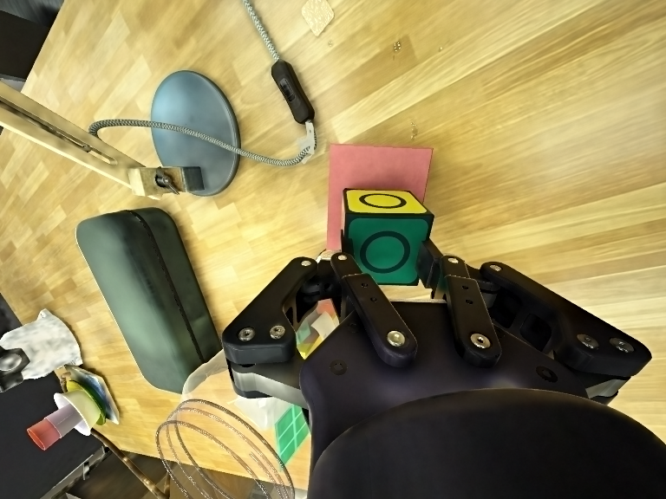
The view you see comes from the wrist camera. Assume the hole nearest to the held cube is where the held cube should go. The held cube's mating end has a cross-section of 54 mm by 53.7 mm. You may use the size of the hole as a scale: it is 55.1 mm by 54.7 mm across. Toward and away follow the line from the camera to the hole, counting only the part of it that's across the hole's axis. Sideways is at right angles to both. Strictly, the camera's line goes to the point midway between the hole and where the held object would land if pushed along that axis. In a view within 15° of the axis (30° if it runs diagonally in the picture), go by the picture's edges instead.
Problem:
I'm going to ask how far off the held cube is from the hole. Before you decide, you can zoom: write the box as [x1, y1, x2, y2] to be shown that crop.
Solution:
[320, 140, 450, 270]
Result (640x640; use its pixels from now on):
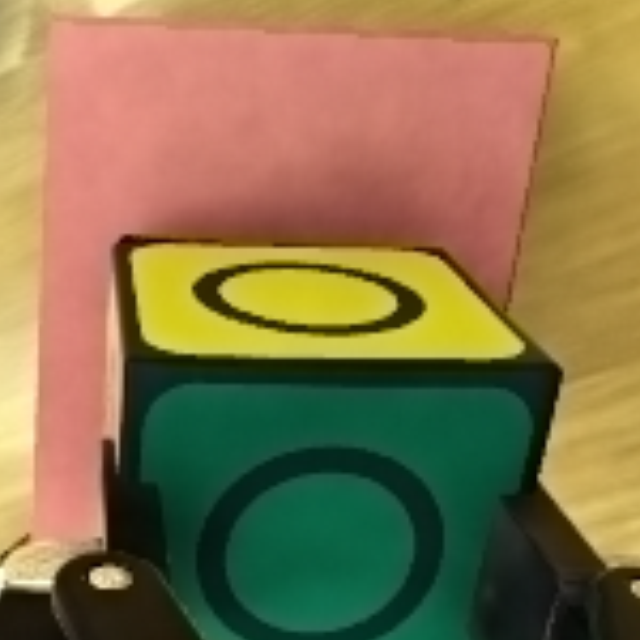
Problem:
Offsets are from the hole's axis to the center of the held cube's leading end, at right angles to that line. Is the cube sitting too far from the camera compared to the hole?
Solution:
No
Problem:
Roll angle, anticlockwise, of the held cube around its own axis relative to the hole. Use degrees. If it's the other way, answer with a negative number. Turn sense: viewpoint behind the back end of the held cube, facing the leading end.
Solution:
+1.1
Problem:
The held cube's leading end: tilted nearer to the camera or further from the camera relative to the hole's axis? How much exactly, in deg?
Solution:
Nearer, 8.0°
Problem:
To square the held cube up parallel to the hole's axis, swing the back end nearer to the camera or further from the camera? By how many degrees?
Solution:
Nearer, 8.0°
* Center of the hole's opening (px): (263, 402)
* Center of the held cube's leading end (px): (262, 397)
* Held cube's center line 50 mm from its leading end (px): (312, 538)
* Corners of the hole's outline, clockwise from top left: (116, 235), (446, 253), (398, 556), (99, 536)
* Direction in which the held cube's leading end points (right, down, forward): [0.01, -0.48, 0.88]
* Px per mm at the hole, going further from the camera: 5.5
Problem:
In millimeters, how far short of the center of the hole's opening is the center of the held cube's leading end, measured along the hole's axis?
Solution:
Hard to tell from this far: about 0 to 20 mm. A closer look would settle it.
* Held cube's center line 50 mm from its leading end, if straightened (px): (294, 493)
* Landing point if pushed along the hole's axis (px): (259, 389)
